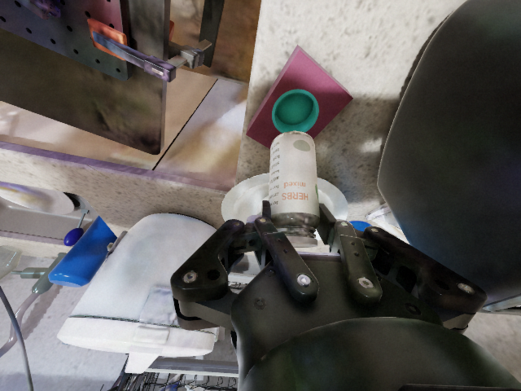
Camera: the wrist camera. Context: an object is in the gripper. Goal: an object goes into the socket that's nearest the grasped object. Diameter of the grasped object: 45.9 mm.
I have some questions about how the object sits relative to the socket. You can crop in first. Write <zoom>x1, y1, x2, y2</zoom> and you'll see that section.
<zoom>170, 0, 440, 270</zoom>
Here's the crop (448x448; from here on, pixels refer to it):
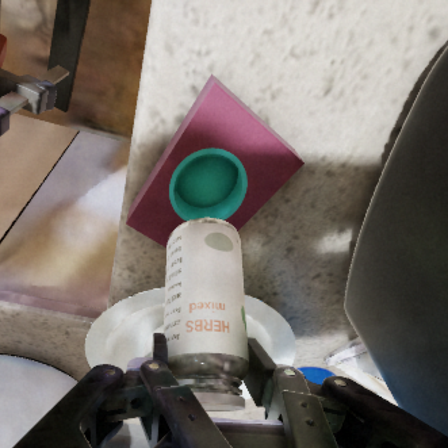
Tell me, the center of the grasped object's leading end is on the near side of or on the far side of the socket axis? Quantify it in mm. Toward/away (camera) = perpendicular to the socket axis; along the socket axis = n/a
13 mm to the far side
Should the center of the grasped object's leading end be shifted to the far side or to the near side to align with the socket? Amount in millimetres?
13 mm to the near side
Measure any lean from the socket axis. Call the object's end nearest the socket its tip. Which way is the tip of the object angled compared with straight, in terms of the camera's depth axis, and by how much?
Toward the camera, 20°
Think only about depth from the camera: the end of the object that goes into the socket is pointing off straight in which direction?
Toward the camera
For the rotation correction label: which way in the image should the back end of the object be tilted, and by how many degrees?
Right, 4°
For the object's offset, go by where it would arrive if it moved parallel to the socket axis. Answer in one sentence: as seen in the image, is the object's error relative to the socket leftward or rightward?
Its error is leftward.
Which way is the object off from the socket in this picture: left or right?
left
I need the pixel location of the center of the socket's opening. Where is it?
(207, 190)
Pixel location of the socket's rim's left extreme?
(174, 197)
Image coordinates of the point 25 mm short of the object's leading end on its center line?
(203, 273)
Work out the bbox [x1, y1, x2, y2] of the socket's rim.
[173, 153, 242, 221]
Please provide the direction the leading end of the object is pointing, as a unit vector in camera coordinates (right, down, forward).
[0.05, -0.93, 0.36]
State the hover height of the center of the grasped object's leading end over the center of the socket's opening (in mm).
38
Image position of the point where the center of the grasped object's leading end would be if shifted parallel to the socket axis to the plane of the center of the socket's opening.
(200, 210)
